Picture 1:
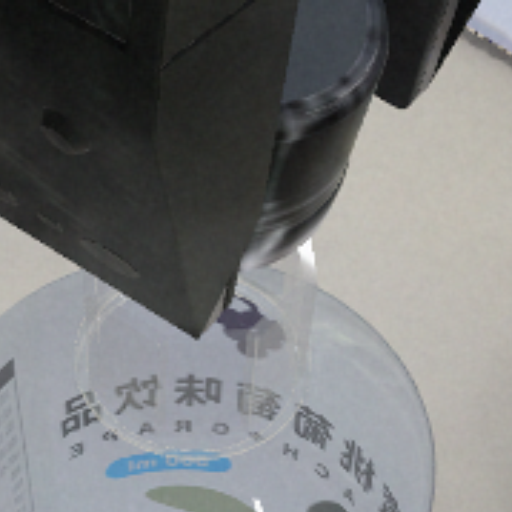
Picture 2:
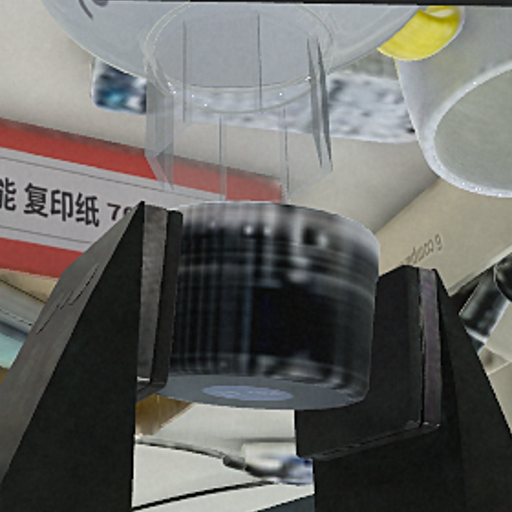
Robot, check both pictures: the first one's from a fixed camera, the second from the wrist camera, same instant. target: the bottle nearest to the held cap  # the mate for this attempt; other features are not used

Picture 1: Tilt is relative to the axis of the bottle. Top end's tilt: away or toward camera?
toward

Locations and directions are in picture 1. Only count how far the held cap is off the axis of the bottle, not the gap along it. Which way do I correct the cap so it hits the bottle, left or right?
right

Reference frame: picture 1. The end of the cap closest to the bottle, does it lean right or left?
It leans left.

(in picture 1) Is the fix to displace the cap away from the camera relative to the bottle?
No

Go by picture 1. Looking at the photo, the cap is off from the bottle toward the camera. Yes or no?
No
